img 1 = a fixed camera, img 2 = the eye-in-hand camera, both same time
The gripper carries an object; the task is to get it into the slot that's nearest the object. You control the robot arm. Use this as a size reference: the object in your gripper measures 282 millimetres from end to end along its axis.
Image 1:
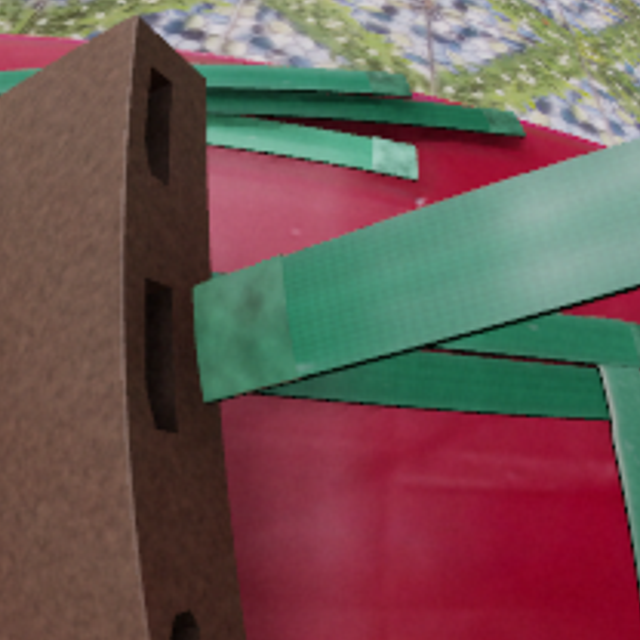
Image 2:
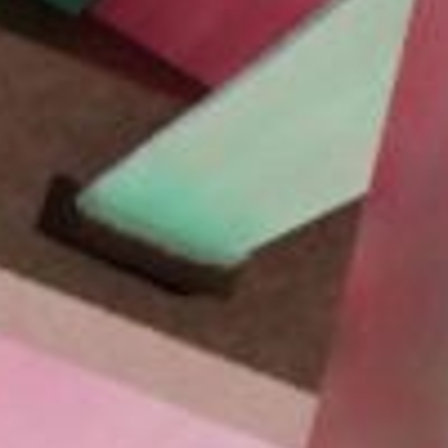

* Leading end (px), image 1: (199,343)
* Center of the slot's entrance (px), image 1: (159,354)
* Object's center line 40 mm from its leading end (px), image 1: (504,248)
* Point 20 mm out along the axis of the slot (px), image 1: (291,323)
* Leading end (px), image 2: (151,233)
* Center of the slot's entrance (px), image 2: (140,244)
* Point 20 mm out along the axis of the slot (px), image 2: (181,215)
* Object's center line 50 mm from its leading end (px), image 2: (228,187)
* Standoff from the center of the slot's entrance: 6.6 mm
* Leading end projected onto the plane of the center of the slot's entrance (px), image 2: (138,243)
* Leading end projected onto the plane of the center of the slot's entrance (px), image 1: (159,352)
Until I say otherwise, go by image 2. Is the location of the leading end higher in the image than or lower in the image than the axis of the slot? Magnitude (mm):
Higher, 0.1 mm
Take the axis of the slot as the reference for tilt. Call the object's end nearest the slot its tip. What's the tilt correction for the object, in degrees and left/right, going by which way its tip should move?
4° left
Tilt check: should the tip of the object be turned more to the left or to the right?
left
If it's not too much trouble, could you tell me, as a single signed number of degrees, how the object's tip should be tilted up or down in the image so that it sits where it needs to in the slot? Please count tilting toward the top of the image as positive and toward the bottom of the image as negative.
-4°
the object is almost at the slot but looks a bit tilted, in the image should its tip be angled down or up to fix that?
its tip should be angled down.
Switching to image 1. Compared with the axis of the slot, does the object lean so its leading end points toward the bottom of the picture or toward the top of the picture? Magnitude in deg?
Down, 3 degrees
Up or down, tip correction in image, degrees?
Up 3°
